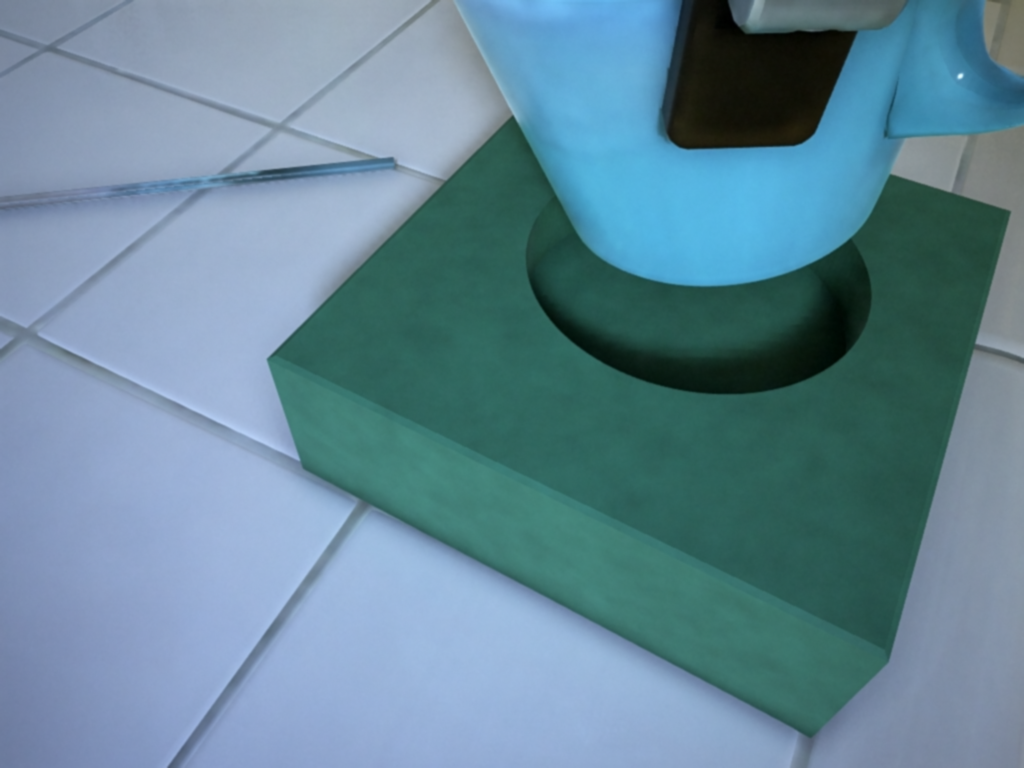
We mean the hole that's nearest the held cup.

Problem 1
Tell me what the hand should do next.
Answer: Swing the held cup's upper end 14° right, pivoting on its leading end. Move the held cup 11 mm towards the camera. Then guide it straight in.
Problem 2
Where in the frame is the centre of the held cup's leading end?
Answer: (717, 191)
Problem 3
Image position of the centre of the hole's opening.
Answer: (695, 260)
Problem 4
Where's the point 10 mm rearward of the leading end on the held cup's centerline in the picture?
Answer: (716, 153)
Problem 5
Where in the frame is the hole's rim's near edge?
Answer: (663, 386)
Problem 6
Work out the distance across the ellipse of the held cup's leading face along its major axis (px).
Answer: 306 px
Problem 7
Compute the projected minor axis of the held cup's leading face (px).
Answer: 176 px
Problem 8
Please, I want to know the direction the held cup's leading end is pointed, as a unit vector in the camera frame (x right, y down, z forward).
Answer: [0.21, 0.67, 0.72]
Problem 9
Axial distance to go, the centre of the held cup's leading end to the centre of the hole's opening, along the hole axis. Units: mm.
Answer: 12 mm
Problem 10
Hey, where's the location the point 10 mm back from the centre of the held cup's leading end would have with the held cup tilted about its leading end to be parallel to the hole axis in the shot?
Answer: (727, 153)
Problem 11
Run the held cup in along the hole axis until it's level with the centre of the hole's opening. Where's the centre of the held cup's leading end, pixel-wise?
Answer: (707, 231)
